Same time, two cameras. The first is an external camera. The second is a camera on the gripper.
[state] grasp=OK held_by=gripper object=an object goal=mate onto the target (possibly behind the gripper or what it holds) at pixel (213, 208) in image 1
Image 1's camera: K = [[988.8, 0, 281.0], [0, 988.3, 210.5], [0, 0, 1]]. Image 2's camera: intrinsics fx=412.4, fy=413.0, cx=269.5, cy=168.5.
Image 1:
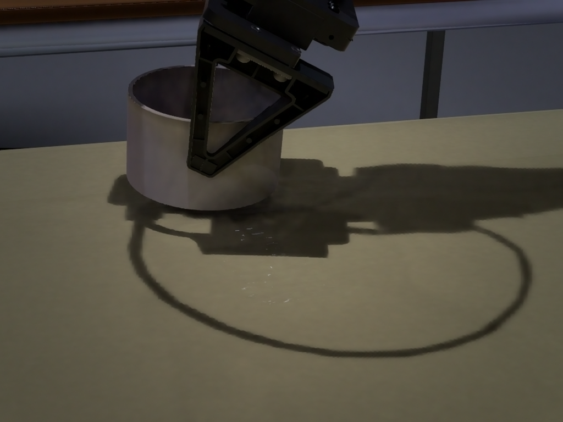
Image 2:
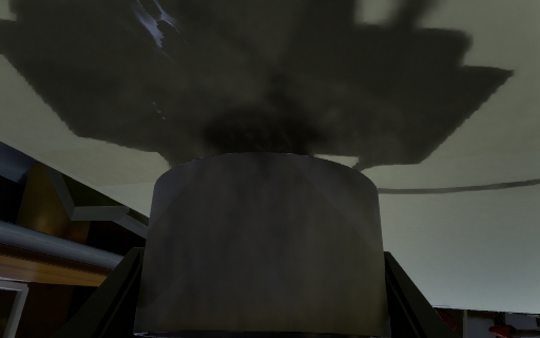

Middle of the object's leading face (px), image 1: [203, 175]
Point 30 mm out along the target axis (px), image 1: [213, 157]
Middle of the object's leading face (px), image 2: [265, 200]
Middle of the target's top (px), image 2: [277, 150]
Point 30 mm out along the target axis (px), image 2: [271, 228]
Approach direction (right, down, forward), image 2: [0.08, -0.93, 0.36]
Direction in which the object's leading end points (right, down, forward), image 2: [0.02, -0.91, 0.41]
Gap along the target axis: 18.3 mm
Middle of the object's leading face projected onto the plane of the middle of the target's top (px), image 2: [269, 155]
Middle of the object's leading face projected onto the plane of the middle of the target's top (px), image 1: [203, 205]

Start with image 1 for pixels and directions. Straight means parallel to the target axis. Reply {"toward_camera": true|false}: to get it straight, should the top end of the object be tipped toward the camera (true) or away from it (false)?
{"toward_camera": false}

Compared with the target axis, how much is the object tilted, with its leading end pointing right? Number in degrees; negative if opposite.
-3

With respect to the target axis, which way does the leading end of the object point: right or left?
Left

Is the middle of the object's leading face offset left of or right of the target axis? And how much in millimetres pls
5.8 mm left

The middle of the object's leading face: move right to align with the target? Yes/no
Yes
